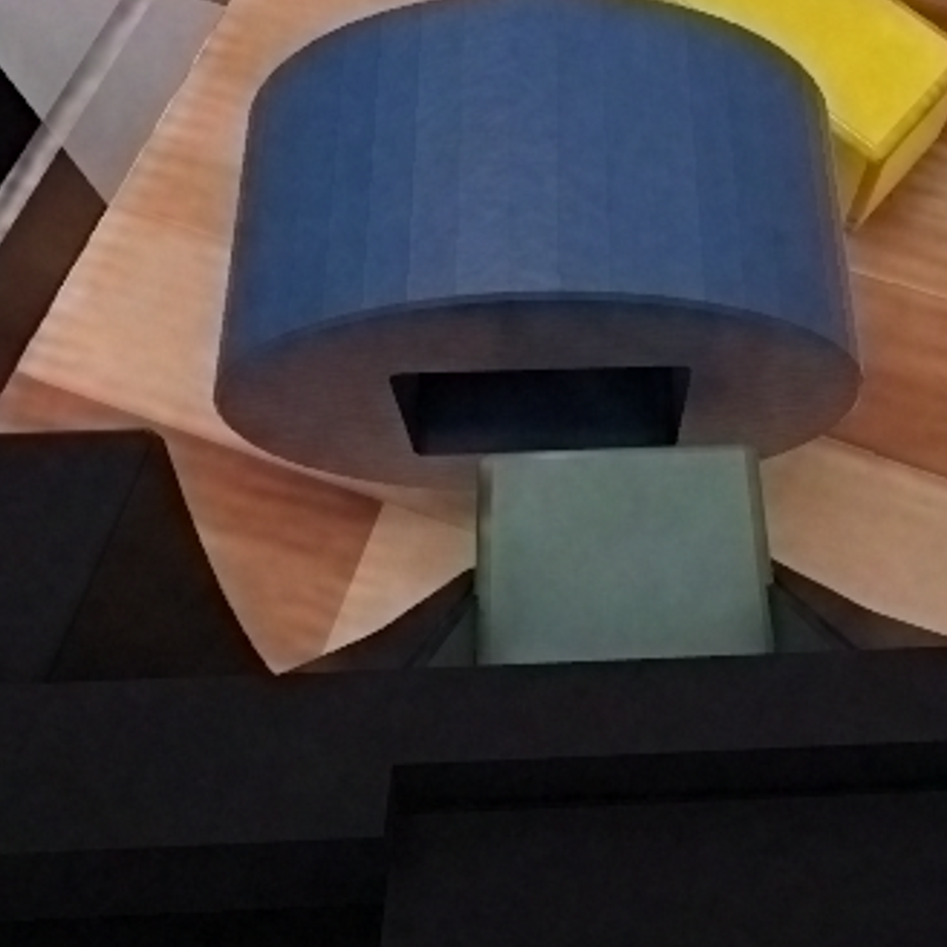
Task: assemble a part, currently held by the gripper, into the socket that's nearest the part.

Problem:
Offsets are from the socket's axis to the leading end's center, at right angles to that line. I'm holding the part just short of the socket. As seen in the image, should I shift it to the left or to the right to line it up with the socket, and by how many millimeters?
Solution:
To the left, 8.2 mm
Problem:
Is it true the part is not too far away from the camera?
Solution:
Yes
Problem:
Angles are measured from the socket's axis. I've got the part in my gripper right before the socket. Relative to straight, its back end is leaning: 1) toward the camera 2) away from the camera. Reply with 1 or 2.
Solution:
1
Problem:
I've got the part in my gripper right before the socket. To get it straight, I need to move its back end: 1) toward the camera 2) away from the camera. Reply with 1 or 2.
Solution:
2
